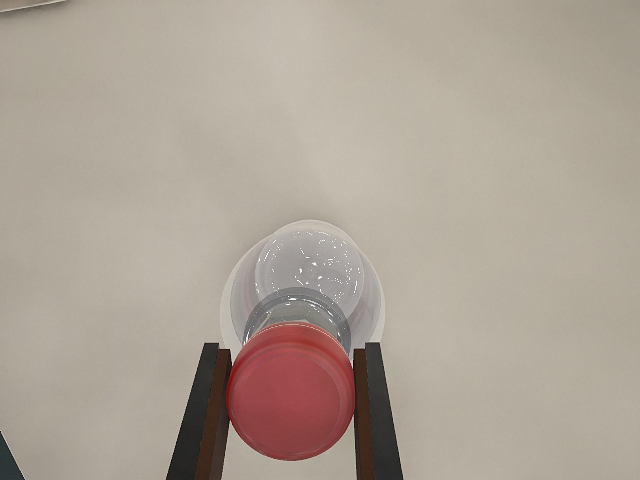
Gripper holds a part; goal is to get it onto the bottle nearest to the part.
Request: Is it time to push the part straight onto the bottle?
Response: No. Swing the part's rear end 4° closer to the camera, pivoting on its leading end. Move the part 1 mm left and 3 mm closer to the camera. Then guide it straight on.
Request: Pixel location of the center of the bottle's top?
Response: [293, 361]
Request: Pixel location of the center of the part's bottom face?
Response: [293, 377]
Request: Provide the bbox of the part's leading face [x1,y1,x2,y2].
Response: [233, 320, 352, 434]
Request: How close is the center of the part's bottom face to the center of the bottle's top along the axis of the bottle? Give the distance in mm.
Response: Hard to tell from nearly end-on: probably 0 to 12 mm. A look from the side would help.
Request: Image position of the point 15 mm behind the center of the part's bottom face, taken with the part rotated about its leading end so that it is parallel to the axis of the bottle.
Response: [289, 395]
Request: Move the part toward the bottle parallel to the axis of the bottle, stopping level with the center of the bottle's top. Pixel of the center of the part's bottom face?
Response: [294, 373]
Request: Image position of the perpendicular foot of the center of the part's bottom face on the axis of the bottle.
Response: [292, 365]
